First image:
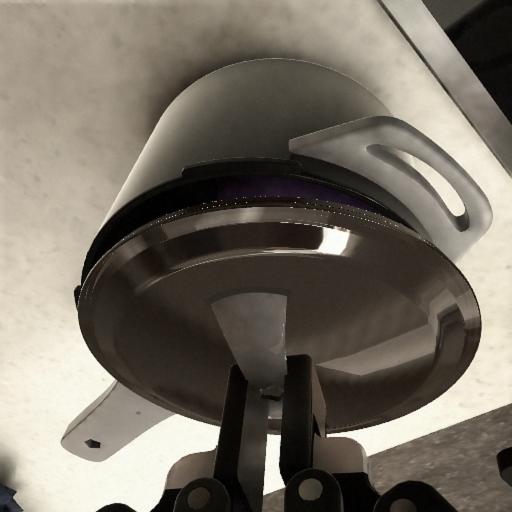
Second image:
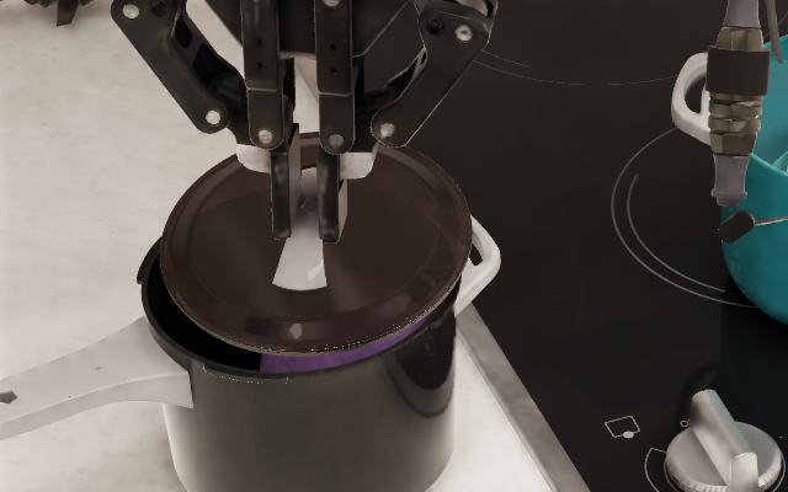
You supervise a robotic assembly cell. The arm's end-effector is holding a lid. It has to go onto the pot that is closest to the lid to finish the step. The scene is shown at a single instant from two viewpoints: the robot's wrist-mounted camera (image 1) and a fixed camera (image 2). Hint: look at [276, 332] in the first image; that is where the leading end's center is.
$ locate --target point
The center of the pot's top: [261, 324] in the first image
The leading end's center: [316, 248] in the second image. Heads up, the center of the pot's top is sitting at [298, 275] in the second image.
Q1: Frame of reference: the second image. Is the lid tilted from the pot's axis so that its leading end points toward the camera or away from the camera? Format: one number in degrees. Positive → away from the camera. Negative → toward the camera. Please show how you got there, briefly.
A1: If it were straight, the lid would be seen about 54° from end-on
It's seen about 46° from end-on
Its rear end leans 54 - 46 = 8° toward the camera, so its leading end points away from the camera
Final answer: 8
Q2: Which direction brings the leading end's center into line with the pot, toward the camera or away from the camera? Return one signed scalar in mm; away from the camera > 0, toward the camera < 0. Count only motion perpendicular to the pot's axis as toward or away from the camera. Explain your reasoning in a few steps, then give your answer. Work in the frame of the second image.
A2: The second image: leading end at [316, 248], pot at [298, 275]
The first image: leading end at [276, 332], pot at [261, 324]
Let g be the gap along the axis, d the offset away from the second image's camera, and s the offset to the right in the second image
s ≈ 7.6 mm
In the second image it looks 9.3 mm out along the axis: 0.8 g + 0.6 d = 9.3
In the first image it looks 1.7 mm out along the axis: 0.74 g - 0.57 d - 0.36 s = 1.7
Solving: g = 8.8 mm, d = 3.7 mm
Final answer: -3.7
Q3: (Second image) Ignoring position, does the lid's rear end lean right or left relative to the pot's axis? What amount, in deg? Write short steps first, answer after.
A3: Leading end at [316, 248]
20 mm back along its center line: [311, 207]
If it were straight, that would be at [312, 202]
The difference has a component of 1.9 px left
At about 2.83 px/mm, that's 1.9 / 2.83 = 0.7 mm
Its rear end leans asin(0.7 / 20) = 2° that way, so its leading end points right
Final answer: Left, 2°
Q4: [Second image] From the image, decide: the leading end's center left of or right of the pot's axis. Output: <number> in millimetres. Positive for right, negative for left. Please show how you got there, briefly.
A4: Leading end at [316, 248], pot at [298, 275]
Gap along the axis ≈ 8.9 mm
Pushed straight on, it lands at [318, 267]
Its miss has a component of 21.2 px right
Scale that way ≈ 2.78 px/mm
Offset = 21.2 / 2.78 = 7.6 mm
Final answer: 7.6
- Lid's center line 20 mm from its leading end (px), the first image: [273, 393]
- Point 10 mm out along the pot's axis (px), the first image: [259, 349]
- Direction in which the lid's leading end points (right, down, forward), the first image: [0.06, -0.74, 0.67]
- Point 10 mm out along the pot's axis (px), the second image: [296, 253]
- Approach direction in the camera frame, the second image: [0.06, 0.80, 0.59]
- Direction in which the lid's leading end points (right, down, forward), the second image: [0.08, 0.72, 0.69]
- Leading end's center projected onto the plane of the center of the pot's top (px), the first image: [278, 310]
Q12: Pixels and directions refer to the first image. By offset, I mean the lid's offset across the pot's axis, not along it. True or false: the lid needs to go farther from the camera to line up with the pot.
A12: True
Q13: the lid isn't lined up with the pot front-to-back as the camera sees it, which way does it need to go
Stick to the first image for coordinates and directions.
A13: back, away from the camera
